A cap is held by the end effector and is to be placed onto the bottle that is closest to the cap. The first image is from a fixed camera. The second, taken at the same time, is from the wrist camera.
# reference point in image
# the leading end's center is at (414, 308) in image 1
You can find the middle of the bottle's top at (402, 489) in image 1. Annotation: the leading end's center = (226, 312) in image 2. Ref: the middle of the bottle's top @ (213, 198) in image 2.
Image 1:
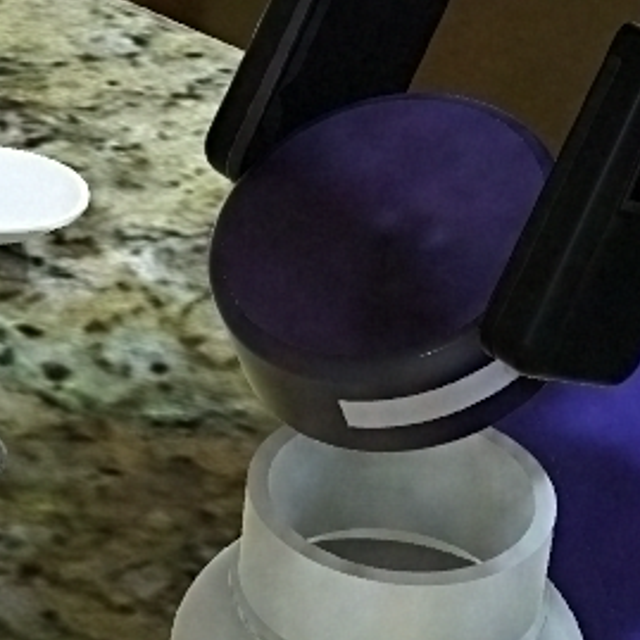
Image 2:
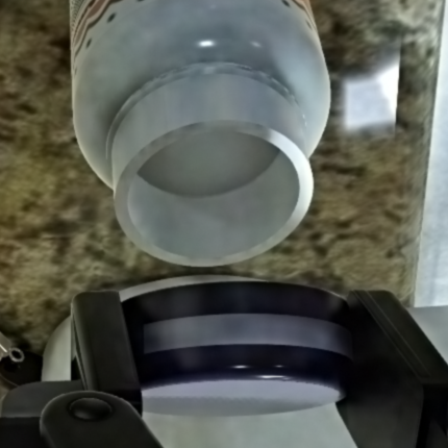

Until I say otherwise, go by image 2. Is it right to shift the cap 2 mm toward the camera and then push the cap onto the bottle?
No. Swing the cap's rear end 5.7° right and 25.8° toward the camera, pivoting on its leading end. Then make that move, and guide it straight on.
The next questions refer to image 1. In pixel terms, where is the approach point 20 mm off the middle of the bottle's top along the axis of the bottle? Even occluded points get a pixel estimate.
(421, 344)
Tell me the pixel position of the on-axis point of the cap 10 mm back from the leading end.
(393, 251)
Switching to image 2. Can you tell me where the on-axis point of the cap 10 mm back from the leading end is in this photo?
(228, 371)
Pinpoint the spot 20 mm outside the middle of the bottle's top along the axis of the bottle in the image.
(224, 280)
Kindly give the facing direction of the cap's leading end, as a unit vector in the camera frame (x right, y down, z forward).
[-0.01, -0.98, 0.22]
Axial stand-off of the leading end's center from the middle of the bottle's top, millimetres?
26 mm
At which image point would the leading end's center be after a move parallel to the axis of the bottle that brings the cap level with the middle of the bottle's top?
(211, 206)
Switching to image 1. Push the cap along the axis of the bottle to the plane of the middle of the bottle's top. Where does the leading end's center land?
(390, 495)
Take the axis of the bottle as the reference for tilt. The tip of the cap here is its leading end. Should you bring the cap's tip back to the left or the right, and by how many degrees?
The left, 17.3°
